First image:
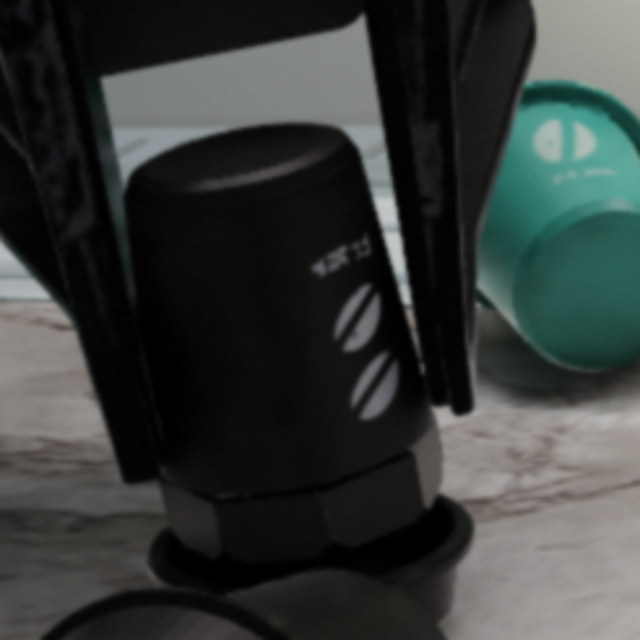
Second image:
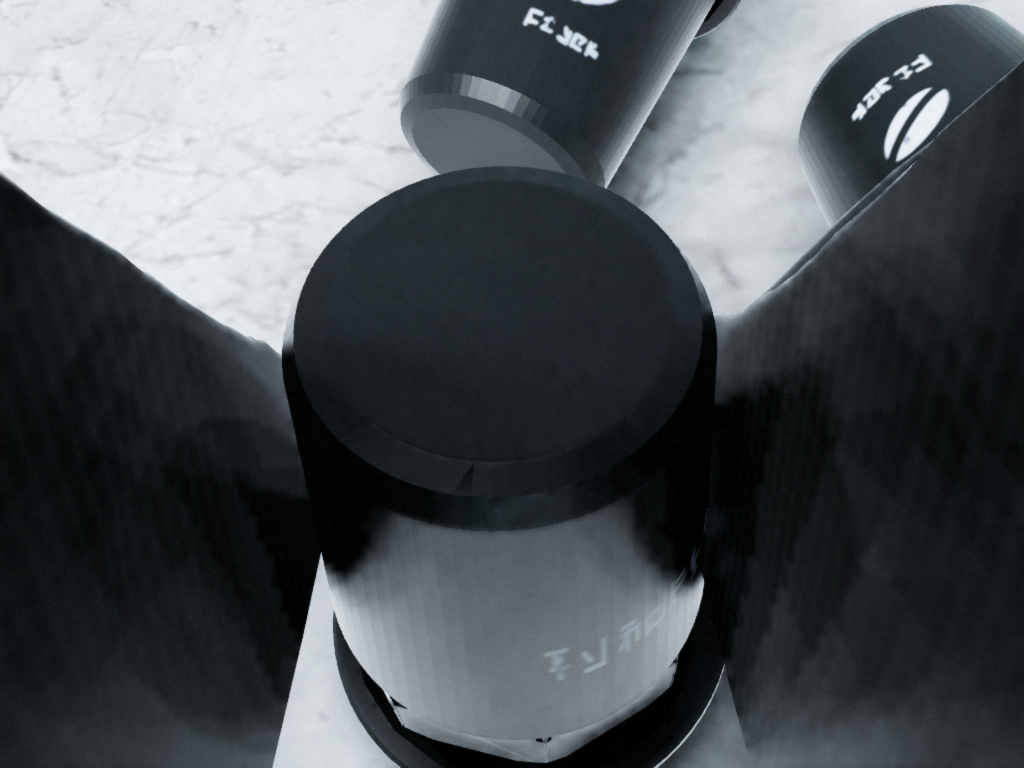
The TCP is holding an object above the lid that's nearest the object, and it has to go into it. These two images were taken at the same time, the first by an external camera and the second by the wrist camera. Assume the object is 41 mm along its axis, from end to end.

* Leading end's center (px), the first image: (310,506)
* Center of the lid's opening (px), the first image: (309,534)
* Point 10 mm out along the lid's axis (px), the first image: (300,449)
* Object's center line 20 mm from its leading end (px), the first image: (275,337)
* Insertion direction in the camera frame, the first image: [0.10, 0.94, 0.32]
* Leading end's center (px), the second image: (518,587)
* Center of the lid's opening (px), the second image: (527,598)
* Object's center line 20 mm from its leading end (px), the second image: (510,481)
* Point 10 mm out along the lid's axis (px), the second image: (513,556)
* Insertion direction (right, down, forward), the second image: [0.13, 0.52, 0.85]
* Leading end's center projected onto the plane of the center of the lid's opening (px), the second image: (523,600)
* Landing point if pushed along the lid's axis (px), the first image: (313,533)
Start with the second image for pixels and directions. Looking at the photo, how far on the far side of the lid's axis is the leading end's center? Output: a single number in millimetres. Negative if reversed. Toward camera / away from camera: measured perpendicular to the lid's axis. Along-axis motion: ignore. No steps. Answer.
0
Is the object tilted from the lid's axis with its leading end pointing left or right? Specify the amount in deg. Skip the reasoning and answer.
6° left
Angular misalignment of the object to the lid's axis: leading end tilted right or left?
Left
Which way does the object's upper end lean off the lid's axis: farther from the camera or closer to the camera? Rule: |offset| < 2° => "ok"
ok
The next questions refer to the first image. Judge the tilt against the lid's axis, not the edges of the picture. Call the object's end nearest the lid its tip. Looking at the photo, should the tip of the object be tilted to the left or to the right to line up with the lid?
To the left.
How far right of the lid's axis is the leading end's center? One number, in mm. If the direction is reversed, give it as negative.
0
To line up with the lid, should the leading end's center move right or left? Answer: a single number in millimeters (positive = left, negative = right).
0
